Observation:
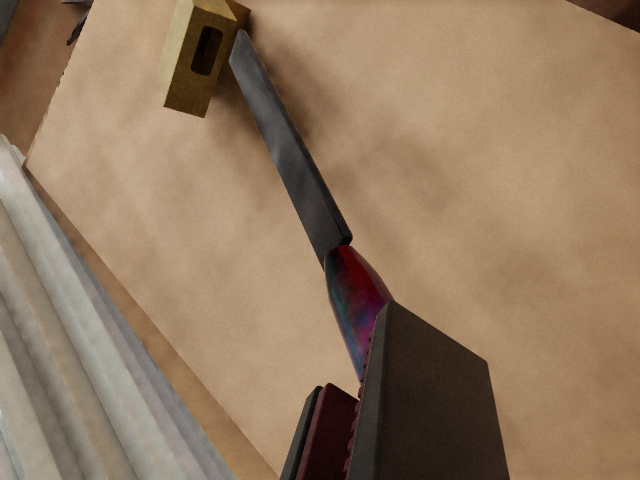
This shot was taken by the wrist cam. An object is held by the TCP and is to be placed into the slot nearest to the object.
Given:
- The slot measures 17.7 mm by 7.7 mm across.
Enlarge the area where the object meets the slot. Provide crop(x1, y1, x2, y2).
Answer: crop(130, 0, 280, 150)
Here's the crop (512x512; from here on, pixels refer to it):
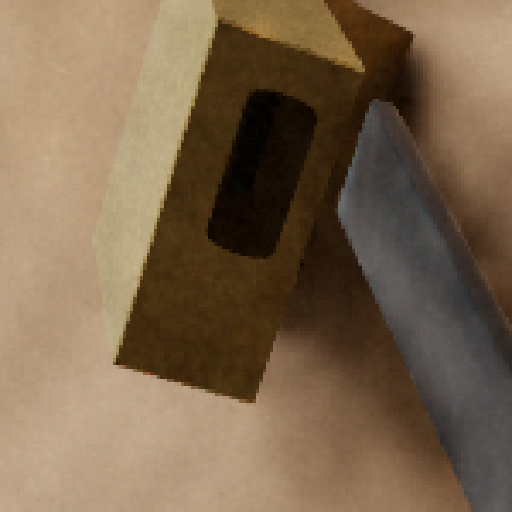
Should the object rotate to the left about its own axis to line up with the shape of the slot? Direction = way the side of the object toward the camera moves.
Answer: no
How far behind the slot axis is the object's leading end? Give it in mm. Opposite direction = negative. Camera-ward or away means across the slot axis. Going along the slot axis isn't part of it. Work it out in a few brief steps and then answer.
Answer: Leading end at (364, 157), slot at (261, 175)
Gap along the axis ≈ 16.1 mm
Pushed straight in, it lands at (341, 114)
Its miss has a component of 23.8 px toward the viewer
Scale that way ≈ 9.58 px/mm
Offset = 23.8 / 9.58 = 2.5 mm
So: -2.5
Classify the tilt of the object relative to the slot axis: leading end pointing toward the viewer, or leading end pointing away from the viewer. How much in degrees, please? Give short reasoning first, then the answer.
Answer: If it were straight, the object would be seen about 18° from end-on
It's seen about 31° from end-on
Its back end leans 31 - 18 = 13° away from the viewer, so its leading end points toward the viewer
So: 13 degrees toward
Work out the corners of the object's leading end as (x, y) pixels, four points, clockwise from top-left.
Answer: (368, 94), (397, 100), (359, 218), (331, 212)
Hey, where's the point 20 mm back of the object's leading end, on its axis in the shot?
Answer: (415, 261)
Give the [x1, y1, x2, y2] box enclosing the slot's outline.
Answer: [206, 89, 317, 258]
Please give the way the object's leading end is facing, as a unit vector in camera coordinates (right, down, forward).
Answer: [-0.33, -0.69, 0.65]
